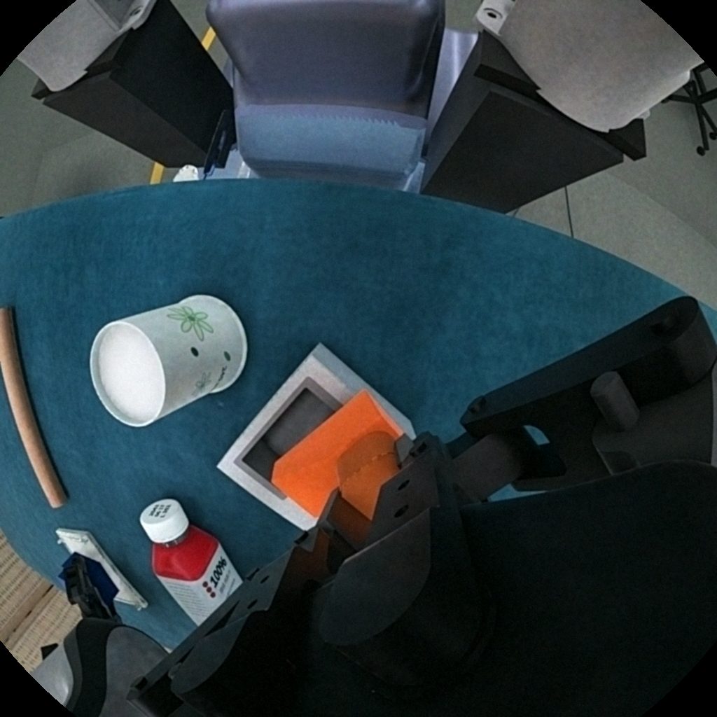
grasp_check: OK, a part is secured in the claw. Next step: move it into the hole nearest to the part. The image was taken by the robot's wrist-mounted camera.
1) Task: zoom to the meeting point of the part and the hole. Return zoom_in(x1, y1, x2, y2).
zoom_in(180, 210, 570, 600)
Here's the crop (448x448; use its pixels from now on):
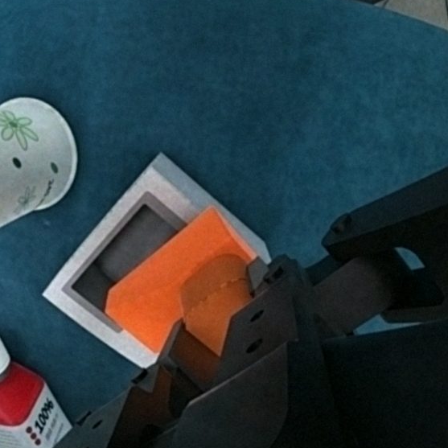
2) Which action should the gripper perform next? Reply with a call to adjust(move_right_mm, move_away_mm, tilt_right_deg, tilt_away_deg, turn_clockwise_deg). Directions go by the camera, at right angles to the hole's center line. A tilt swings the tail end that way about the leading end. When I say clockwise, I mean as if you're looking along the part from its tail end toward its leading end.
adjust(-24.2, 14.4, -8, 4, -8)
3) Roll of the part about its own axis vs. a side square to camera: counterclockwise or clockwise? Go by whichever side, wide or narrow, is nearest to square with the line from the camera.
Counterclockwise
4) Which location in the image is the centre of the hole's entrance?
[130, 270]
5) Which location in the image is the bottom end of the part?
[181, 273]
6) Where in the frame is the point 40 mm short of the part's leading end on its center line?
[190, 322]
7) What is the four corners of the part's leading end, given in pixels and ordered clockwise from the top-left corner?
[107, 291], [212, 204], [254, 253], [154, 331]
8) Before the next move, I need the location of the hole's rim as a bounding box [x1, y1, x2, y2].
[69, 202, 199, 325]
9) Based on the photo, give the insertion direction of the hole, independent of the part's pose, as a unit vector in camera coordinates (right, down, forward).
[0.00, -0.22, 0.98]
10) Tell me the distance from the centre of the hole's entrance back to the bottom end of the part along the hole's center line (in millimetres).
15 mm
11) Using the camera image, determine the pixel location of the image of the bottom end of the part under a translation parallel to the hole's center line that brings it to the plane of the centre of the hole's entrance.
[183, 259]
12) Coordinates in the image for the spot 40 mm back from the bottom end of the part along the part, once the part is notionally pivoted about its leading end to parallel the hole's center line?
[174, 325]
